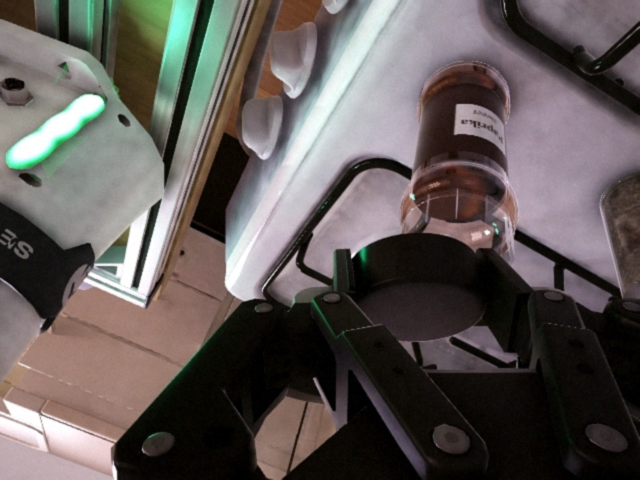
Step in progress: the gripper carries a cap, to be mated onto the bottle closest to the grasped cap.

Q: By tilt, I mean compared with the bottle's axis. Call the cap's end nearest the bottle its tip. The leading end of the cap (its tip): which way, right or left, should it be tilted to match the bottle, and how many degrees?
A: Right, 10°
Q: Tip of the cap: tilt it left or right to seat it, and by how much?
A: Right by 10°
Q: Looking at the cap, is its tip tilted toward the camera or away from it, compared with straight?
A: toward
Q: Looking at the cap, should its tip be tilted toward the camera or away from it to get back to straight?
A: away
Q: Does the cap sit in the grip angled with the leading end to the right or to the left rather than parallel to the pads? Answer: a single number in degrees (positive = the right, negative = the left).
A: 2
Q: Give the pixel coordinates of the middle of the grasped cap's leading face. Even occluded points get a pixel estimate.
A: (411, 271)
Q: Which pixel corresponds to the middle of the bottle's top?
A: (454, 256)
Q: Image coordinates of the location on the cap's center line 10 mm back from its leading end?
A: (413, 293)
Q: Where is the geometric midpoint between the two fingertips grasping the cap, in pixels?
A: (409, 268)
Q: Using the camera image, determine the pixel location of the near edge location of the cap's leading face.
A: (413, 232)
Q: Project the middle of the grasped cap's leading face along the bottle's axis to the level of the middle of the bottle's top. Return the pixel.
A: (414, 251)
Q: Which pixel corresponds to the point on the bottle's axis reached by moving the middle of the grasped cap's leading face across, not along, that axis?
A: (453, 277)
